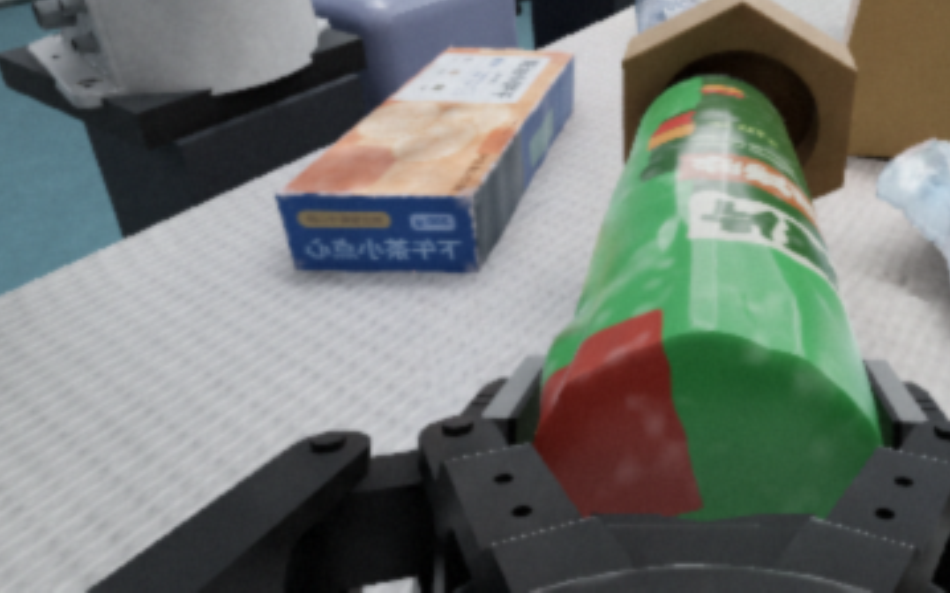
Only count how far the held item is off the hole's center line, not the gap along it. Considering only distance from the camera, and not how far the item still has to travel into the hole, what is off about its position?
It is too far from the camera
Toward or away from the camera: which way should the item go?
Toward the camera
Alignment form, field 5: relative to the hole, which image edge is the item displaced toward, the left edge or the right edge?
Left edge
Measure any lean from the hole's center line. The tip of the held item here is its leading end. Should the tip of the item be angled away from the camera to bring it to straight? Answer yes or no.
no
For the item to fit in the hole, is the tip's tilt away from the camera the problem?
Yes
